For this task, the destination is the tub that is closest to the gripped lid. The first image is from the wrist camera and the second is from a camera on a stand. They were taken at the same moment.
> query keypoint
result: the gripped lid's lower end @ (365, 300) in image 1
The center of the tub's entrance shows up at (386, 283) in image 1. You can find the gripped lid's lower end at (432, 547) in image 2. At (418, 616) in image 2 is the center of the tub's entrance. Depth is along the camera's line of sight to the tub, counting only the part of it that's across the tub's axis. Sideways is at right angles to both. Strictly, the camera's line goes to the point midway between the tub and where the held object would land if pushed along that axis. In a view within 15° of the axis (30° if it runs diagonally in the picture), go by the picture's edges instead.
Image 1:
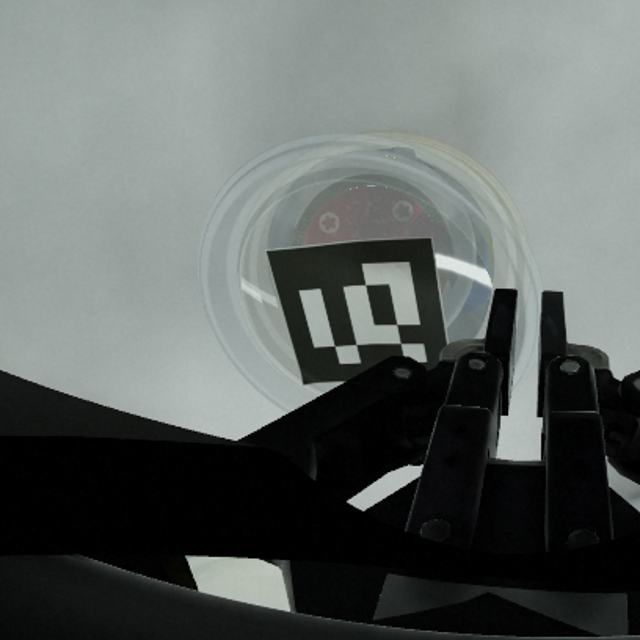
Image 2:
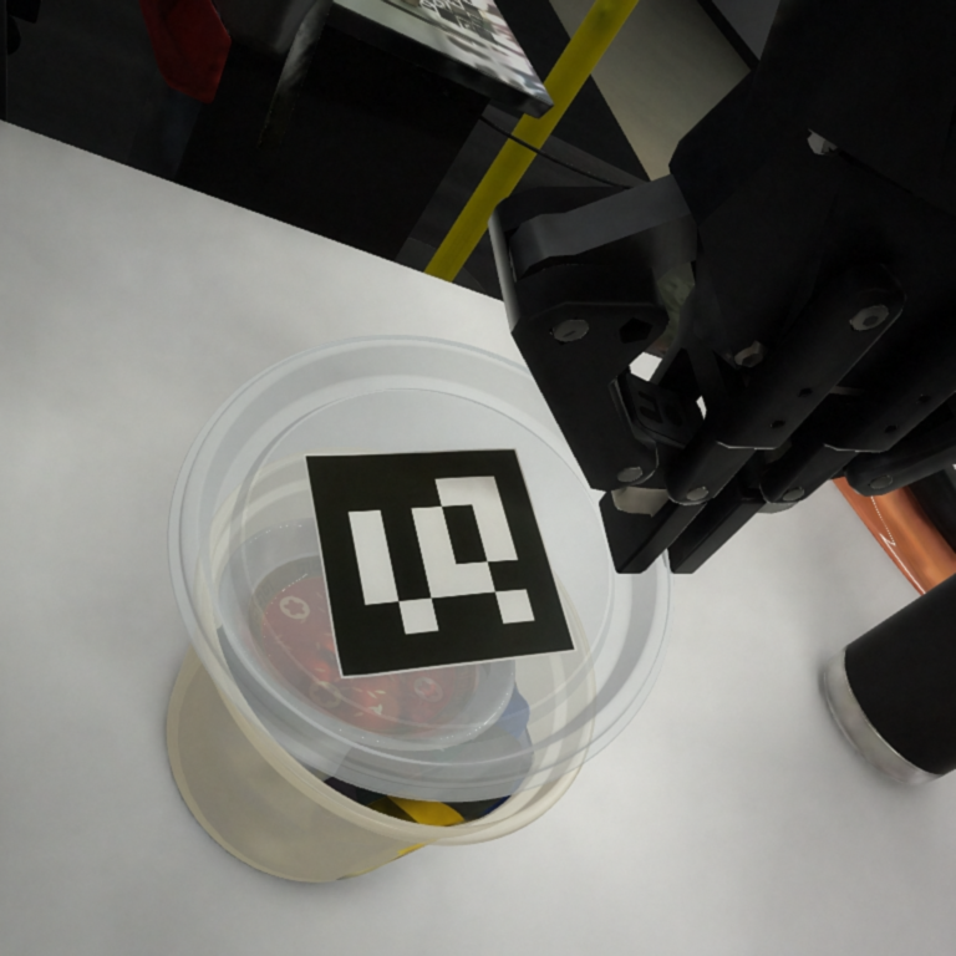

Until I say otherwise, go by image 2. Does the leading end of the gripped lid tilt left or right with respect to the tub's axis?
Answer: right
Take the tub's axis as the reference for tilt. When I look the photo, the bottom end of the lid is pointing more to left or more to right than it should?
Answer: right
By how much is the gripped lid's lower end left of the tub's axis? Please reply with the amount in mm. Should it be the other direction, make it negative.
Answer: 8.7
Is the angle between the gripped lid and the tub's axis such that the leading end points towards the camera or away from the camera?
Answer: away
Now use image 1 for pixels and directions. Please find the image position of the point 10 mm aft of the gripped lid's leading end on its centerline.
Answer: (357, 315)
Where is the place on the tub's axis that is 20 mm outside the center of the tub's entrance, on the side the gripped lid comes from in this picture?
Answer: (389, 304)
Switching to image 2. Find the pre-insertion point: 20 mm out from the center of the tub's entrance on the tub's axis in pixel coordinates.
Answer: (456, 574)
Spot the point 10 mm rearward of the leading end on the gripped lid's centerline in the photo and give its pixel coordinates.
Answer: (442, 527)
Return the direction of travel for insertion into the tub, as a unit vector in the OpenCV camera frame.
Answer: [-0.51, 0.61, 0.61]
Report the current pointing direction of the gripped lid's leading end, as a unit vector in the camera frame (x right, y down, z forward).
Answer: [-0.28, 0.52, 0.81]
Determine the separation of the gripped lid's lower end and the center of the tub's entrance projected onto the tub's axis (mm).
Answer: 23.7 mm
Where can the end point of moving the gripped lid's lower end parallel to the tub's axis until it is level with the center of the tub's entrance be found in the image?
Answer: (388, 599)
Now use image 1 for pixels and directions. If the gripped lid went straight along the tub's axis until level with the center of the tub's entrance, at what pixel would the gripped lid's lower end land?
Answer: (363, 275)
